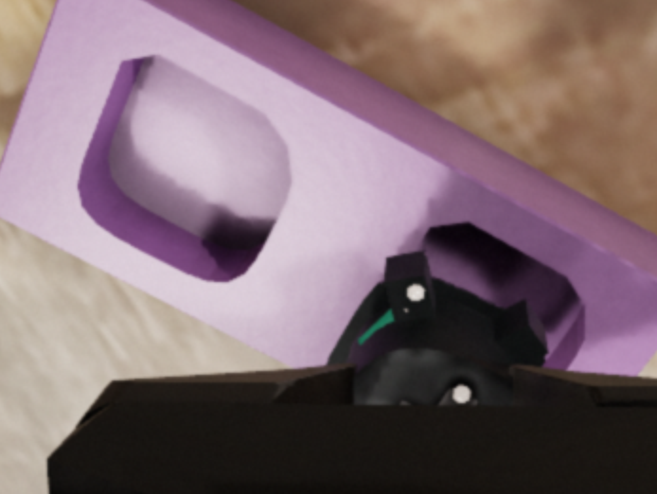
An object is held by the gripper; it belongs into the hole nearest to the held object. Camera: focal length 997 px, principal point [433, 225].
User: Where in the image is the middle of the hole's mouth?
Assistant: [478, 331]
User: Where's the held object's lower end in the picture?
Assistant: [437, 356]
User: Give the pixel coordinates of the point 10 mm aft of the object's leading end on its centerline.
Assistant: [437, 389]
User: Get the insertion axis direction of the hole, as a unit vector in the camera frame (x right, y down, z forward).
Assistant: [0.13, -0.43, 0.89]
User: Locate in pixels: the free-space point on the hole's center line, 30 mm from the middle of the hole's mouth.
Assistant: [463, 427]
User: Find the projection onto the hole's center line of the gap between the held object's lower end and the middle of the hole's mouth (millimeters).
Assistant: 8.7 mm
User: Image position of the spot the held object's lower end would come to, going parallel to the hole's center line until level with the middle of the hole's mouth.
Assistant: [443, 331]
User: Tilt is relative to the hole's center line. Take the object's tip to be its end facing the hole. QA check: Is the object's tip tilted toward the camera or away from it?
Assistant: The tip is tilted 1.7° toward the camera.
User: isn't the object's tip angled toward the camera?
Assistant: yes
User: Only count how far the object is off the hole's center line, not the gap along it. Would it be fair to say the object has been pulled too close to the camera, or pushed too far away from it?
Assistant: pushed
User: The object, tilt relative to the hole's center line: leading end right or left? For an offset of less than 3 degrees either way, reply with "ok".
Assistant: left
